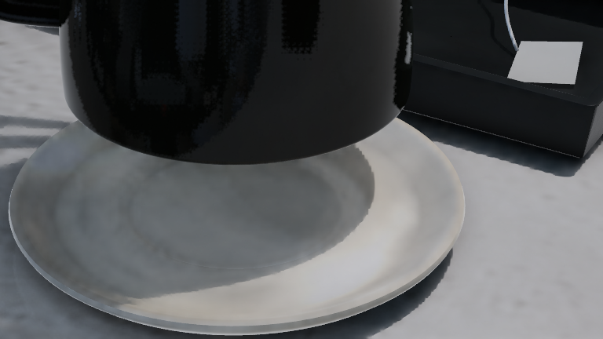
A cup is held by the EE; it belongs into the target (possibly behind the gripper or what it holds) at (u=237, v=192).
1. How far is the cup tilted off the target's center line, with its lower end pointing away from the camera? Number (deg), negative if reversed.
-3
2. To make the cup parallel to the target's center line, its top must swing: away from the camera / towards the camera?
towards
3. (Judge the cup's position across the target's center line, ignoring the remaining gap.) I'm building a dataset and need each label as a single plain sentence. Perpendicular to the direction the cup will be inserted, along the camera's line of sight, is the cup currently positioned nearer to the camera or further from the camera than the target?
It is positioned further from the camera.
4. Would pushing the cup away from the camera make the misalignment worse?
Yes
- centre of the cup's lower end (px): [237, 86]
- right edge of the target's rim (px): [449, 189]
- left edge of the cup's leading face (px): [64, 88]
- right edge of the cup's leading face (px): [409, 85]
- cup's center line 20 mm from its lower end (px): [236, 14]
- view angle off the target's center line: 58°
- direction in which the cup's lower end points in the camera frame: [-0.01, 0.88, 0.47]
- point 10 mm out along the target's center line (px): [237, 158]
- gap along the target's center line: 22 mm
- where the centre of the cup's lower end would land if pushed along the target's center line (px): [238, 160]
